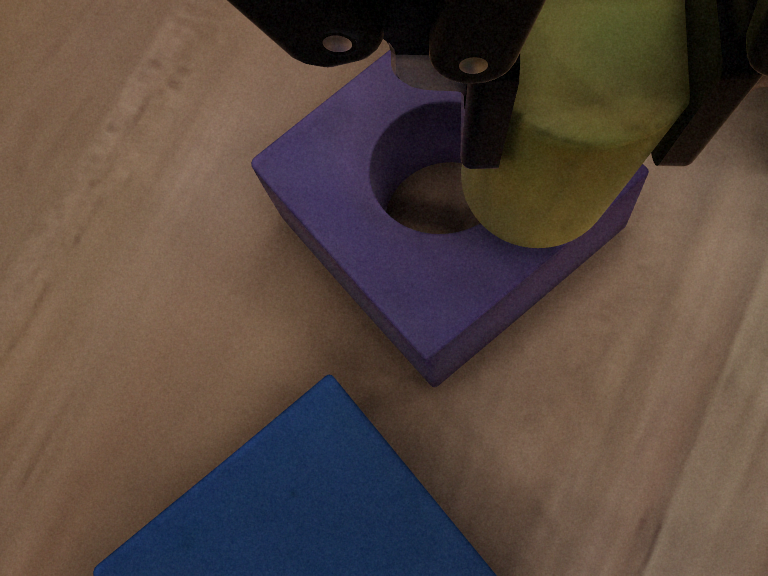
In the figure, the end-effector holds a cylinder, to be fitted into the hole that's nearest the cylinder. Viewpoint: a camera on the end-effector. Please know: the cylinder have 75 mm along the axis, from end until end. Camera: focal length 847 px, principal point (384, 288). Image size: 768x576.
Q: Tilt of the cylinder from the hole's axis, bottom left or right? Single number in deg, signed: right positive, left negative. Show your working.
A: Bottom at (536, 175)
50 mm back along its center line: (570, 97)
If it were straight, that would be at (550, 63)
The difference has a component of 19.5 px right
At about 5.18 px/mm, that's 19.5 / 5.18 = 3.8 mm
Its top leans asin(3.8 / 50) = 4° that way, so its bottom points left
Answer: -4
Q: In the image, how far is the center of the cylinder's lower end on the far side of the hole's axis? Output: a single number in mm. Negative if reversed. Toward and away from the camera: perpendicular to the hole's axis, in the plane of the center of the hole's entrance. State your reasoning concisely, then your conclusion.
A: Bottom at (536, 175), hole at (442, 165)
Gap along the axis ≈ 5.0 mm
Pushed straight in, it lands at (535, 183)
Its miss has a component of 19.4 px toward the camera
Scale that way ≈ 3.47 px/mm
Offset = 19.4 / 3.47 = 5.6 mm
Answer: -5.6
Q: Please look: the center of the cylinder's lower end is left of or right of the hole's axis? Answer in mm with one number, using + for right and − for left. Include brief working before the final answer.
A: Bottom at (536, 175), hole at (442, 165)
Gap along the axis ≈ 5.0 mm
Pushed straight in, it lands at (535, 183)
Its miss has a component of 93.4 px right
Scale that way ≈ 3.85 px/mm
Offset = 93.4 / 3.85 = 24.3 mm
Answer: +24.3
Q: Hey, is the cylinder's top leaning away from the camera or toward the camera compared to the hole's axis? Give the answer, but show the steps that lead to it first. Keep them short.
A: Bottom at (536, 175)
50 mm back along its center line: (570, 97)
If it were straight, that would be at (550, 63)
The difference has a component of 32.5 px toward the camera
At about 4.44 px/mm, that's 32.5 / 4.44 = 7.3 mm
Its top leans asin(7.3 / 50) = 8° that way, so its bottom points away from the camera
Answer: Toward
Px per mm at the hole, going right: 3.8
